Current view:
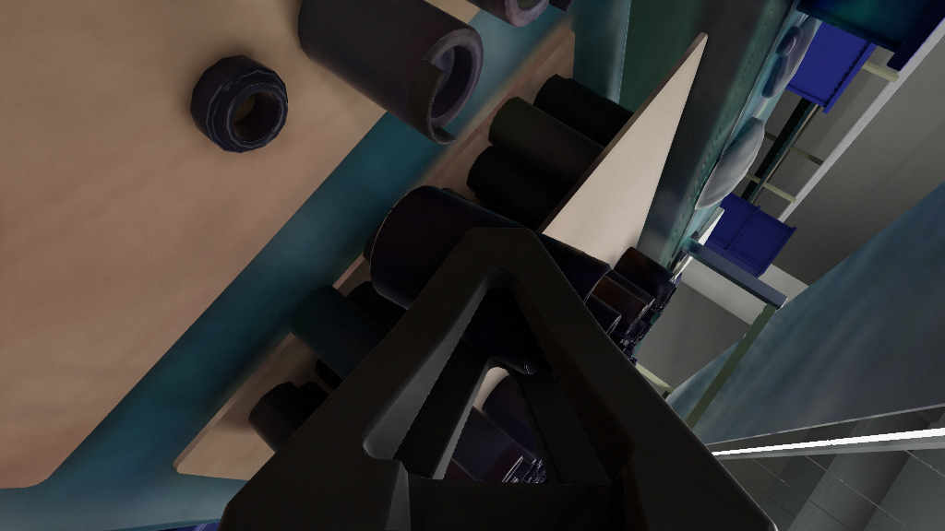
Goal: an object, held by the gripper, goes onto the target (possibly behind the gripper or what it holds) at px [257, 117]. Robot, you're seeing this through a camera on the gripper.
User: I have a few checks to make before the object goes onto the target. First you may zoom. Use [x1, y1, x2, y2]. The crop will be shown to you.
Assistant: [80, 10, 580, 510]
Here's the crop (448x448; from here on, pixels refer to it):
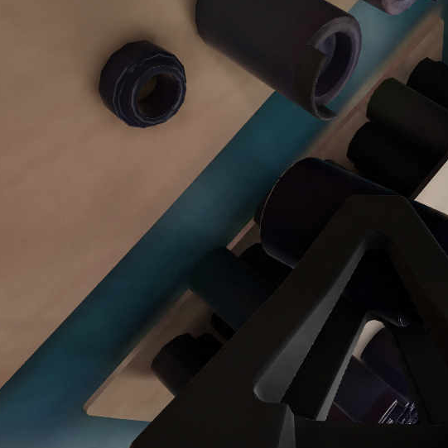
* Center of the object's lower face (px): [294, 207]
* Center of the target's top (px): [159, 96]
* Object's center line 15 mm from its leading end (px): [338, 228]
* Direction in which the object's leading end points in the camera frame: [-0.83, -0.41, 0.38]
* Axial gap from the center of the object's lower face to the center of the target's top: 51.5 mm
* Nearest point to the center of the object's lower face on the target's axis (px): [284, 189]
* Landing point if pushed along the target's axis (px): [176, 118]
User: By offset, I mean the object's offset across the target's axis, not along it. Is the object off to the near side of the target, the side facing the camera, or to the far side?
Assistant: far
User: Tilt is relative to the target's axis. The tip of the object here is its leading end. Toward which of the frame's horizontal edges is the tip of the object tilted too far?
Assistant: Toward the bottom edge
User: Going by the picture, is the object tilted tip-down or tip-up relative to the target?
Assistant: tip-down
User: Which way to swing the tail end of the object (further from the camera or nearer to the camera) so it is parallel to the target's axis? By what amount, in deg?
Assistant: 3° further
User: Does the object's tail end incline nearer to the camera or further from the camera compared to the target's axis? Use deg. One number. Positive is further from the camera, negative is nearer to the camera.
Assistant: -3
